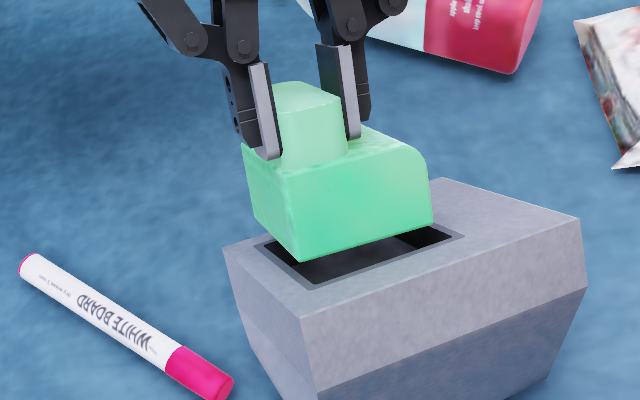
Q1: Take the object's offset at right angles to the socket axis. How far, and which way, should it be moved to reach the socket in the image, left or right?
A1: 3.8 mm right

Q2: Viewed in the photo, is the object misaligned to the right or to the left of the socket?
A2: Left

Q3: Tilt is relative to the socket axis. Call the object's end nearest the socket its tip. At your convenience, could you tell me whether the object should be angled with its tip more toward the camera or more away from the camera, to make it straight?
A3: Toward

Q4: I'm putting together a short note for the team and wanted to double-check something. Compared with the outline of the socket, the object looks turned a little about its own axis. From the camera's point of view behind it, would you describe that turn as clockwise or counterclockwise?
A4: Clockwise

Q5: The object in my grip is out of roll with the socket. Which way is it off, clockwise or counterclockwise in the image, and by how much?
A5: Clockwise, by 2°.

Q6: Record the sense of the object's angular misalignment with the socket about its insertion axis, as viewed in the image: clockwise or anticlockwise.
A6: clockwise

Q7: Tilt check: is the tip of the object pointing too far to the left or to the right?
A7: left
